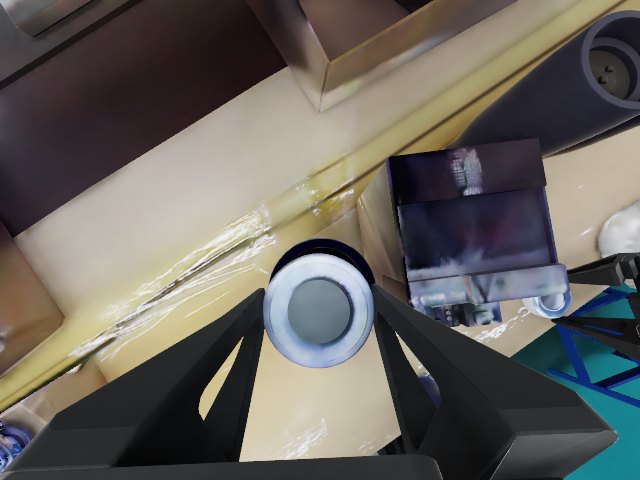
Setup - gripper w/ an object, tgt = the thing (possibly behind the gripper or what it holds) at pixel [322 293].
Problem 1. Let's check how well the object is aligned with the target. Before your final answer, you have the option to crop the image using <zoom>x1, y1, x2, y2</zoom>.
<zoom>220, 200, 390, 370</zoom>
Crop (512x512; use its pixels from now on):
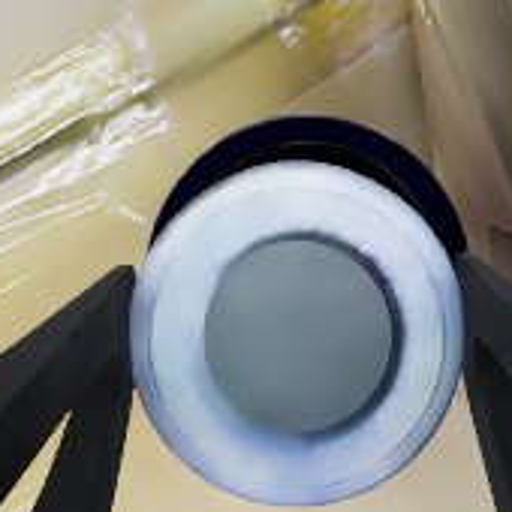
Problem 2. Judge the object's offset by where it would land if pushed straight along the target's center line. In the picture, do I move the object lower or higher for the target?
Move it higher in the picture.
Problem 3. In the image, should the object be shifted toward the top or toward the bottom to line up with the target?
Toward the top
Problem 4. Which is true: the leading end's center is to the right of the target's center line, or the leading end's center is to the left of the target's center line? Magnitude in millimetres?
2.3 mm left
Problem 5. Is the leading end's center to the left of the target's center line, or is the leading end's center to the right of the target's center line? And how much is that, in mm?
2.3 mm left
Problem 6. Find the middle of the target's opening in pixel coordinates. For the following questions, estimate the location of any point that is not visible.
(307,280)
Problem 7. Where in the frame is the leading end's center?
(296,313)
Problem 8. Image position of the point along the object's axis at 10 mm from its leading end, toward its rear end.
(297,328)
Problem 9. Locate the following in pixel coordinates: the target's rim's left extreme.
(169,280)
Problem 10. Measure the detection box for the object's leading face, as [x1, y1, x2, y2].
[144, 161, 447, 468]
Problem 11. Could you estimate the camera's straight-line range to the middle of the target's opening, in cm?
14.2 cm
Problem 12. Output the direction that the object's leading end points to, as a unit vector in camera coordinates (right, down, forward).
[-0.02, 0.04, 1.00]
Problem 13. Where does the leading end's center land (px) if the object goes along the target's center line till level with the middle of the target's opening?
(297,292)
